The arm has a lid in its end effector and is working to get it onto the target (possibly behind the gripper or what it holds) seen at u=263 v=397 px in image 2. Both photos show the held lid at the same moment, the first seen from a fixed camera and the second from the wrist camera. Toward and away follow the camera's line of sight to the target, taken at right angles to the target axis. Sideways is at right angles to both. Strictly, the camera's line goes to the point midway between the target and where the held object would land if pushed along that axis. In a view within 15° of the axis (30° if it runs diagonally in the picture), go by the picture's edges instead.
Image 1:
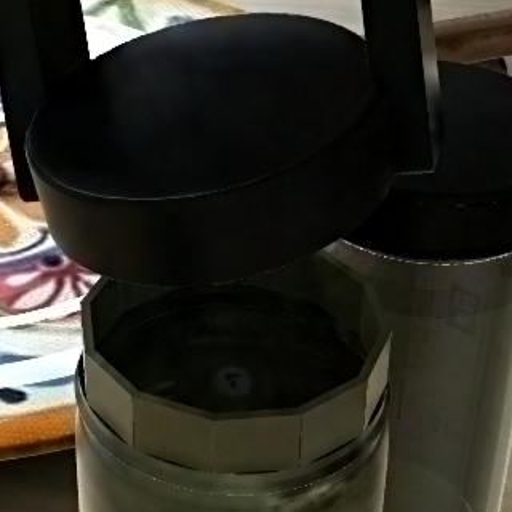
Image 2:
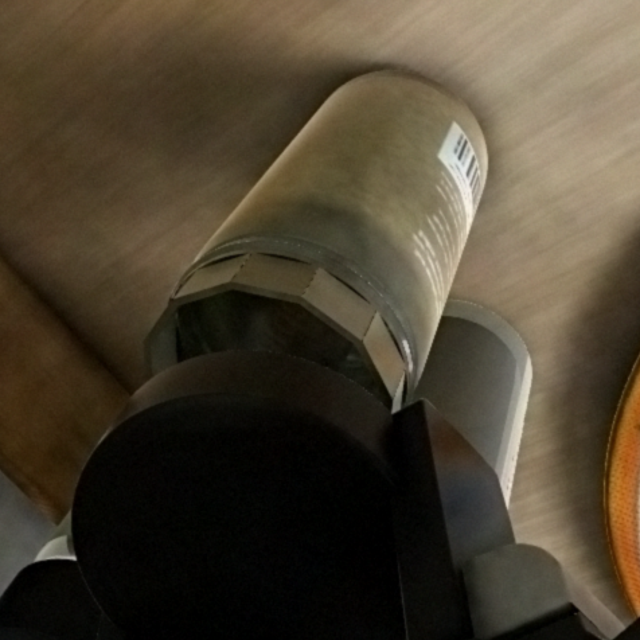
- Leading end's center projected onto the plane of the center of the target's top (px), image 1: (217, 284)
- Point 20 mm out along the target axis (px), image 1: (235, 199)
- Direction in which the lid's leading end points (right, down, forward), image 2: [0.15, -0.35, 0.92]
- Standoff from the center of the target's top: 19.1 mm
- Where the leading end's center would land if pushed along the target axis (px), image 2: (304, 421)
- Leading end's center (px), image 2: (265, 501)
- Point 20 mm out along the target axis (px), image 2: (216, 479)
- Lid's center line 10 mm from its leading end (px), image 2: (248, 544)
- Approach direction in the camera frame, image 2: [0.28, -0.49, 0.82]
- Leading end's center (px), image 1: (218, 176)
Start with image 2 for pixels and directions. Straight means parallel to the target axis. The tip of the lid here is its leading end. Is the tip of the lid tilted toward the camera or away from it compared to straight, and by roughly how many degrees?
Away from the camera, 12°
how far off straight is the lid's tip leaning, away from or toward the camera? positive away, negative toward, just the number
+12°
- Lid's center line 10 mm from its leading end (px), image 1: (204, 116)
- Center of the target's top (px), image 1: (232, 316)
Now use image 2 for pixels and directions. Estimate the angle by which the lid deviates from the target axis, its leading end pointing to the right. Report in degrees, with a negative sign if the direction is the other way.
-3
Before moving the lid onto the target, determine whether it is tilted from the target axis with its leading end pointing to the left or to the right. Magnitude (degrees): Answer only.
3 degrees left
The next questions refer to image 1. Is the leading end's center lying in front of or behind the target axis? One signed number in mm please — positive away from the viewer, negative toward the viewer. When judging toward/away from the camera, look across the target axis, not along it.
+7.6
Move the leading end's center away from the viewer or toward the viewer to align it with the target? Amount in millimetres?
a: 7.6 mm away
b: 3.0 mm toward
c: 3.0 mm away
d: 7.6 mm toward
d
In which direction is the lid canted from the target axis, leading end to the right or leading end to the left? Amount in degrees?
12 degrees right
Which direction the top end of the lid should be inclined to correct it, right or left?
It should be inclined to the right.
